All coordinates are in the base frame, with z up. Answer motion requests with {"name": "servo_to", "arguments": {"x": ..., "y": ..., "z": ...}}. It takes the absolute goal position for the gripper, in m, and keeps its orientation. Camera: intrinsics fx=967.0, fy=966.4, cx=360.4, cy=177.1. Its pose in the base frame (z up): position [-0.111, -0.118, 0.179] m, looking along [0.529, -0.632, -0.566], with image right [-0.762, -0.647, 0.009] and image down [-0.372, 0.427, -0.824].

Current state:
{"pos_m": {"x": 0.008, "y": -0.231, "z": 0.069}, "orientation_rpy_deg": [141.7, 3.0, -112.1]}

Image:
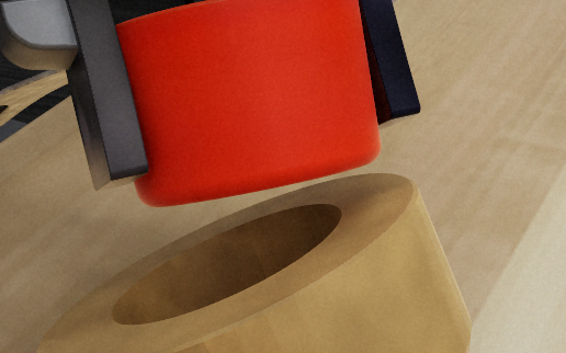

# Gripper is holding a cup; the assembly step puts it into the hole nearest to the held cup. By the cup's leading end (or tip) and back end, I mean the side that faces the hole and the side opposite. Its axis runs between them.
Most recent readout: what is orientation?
[141.7, 3.0, -112.1]

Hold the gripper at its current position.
{"name": "servo_to", "arguments": {"x": 0.008, "y": -0.231, "z": 0.069}}
